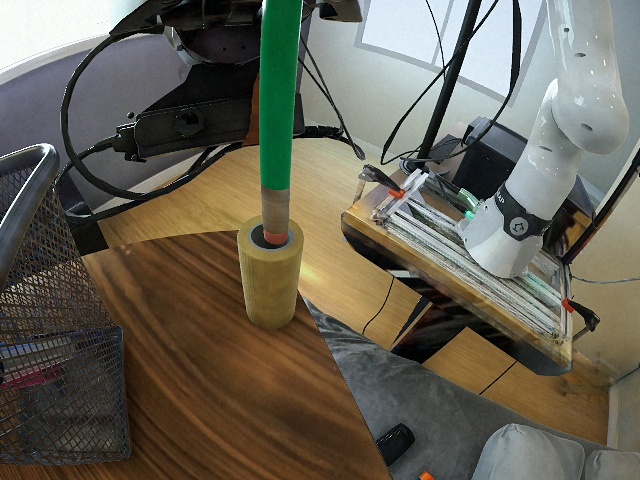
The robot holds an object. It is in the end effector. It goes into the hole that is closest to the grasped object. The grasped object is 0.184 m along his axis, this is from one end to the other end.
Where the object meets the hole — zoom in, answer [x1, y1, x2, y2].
[220, 170, 340, 290]
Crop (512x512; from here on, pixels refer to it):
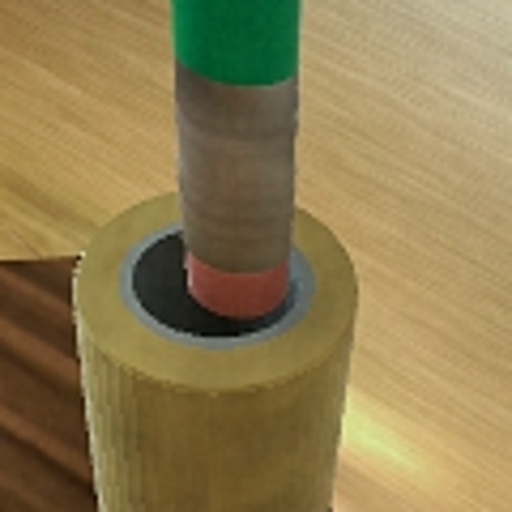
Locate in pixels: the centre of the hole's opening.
(216, 279)
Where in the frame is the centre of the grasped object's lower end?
(237, 291)
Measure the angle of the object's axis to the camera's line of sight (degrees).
45.0°
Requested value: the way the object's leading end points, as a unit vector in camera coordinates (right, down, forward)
[-0.11, 0.70, 0.70]
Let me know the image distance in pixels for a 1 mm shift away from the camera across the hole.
7.7
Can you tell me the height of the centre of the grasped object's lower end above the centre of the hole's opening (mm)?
1.1 mm
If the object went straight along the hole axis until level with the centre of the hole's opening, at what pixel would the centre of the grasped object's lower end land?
(237, 300)
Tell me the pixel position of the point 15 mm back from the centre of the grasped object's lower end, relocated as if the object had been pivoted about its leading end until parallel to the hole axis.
(242, 161)
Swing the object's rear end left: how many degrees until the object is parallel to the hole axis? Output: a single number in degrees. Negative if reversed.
-1.4
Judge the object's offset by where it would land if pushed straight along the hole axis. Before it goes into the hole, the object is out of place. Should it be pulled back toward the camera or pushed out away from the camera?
Pushed out
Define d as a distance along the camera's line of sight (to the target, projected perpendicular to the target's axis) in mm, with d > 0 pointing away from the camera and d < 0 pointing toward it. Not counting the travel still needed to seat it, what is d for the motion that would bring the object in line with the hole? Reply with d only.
2.7
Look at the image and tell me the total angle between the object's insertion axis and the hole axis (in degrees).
1.4°
